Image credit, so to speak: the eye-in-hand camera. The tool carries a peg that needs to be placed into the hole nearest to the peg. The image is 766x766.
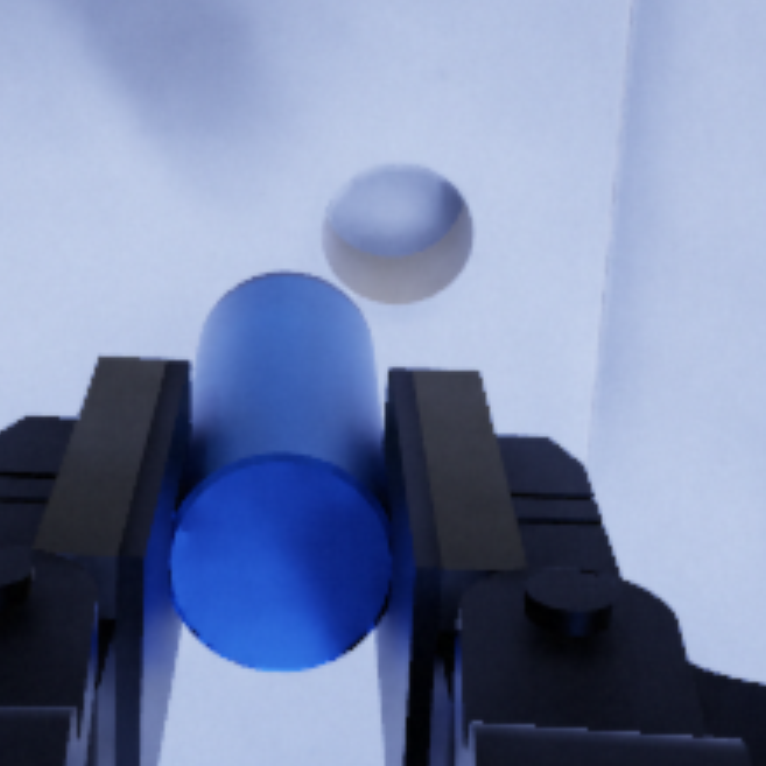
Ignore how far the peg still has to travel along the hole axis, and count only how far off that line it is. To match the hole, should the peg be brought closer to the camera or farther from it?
Farther
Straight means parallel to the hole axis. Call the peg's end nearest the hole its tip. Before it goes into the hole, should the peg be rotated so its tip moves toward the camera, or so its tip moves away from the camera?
It should be rotated so its tip moves toward the camera.
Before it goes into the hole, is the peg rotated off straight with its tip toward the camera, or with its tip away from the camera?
It's rotated with its tip away from the camera.
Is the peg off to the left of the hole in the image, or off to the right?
It's off to the left.
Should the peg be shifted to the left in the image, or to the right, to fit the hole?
It should be shifted to the right.
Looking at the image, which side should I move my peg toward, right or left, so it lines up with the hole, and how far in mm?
Right, 11.7 mm
